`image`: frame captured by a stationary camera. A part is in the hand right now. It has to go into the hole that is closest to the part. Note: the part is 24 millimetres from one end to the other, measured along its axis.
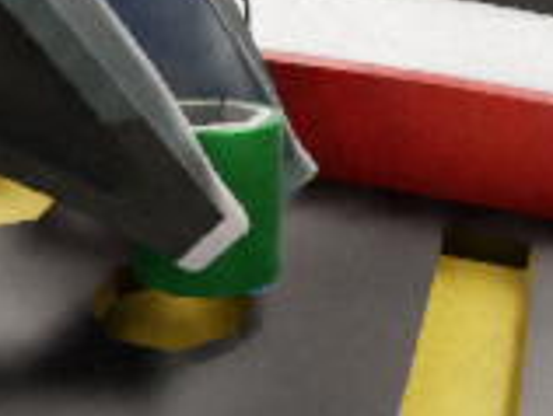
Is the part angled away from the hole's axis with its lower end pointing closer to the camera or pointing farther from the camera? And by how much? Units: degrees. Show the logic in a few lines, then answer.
Lower end at [207, 269]
20 mm back along its center line: [206, 141]
If it were straight, that would be at [207, 150]
The difference has a component of 11.5 px farther from the camera
At about 3.05 px/mm, that's 11.5 / 3.05 = 3.8 mm
Its tail end leans asin(3.8 / 20) = 11° that way, so its lower end points closer to the camera
=> closer, 11°
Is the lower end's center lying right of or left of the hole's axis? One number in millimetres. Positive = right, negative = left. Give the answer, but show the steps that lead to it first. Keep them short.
Lower end at [207, 269], hole at [171, 299]
Gap along the axis ≈ 5.7 mm
Pushed straight in, it lands at [207, 300]
Its miss has a component of 35.4 px right
Scale that way ≈ 6.48 px/mm
Offset = 35.4 / 6.48 = 5.5 mm
=> 5.5
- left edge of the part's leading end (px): [134, 270]
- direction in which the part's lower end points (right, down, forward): [0.00, 0.92, 0.40]
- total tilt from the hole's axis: 11°
